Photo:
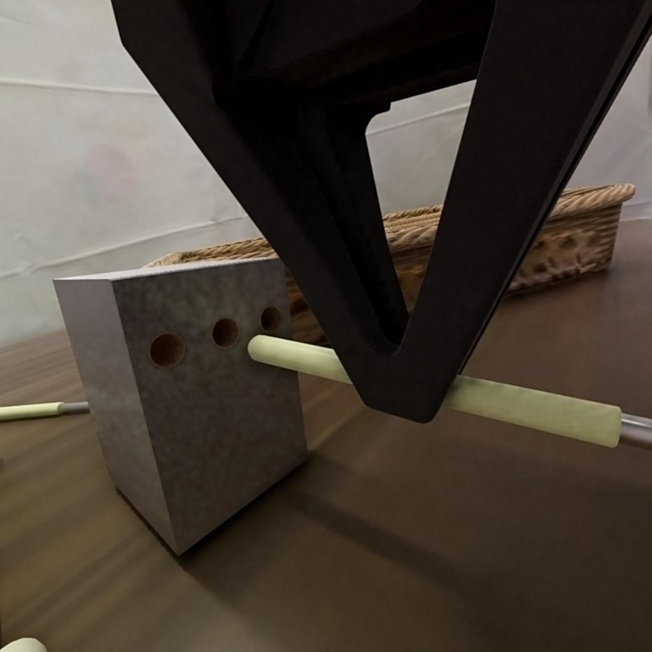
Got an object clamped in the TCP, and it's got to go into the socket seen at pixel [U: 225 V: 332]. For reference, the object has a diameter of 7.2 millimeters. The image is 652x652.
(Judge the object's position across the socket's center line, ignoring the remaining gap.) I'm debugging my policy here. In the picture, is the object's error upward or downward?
Downward
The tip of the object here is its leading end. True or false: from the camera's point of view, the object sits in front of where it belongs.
False
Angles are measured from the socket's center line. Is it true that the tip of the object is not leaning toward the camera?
No
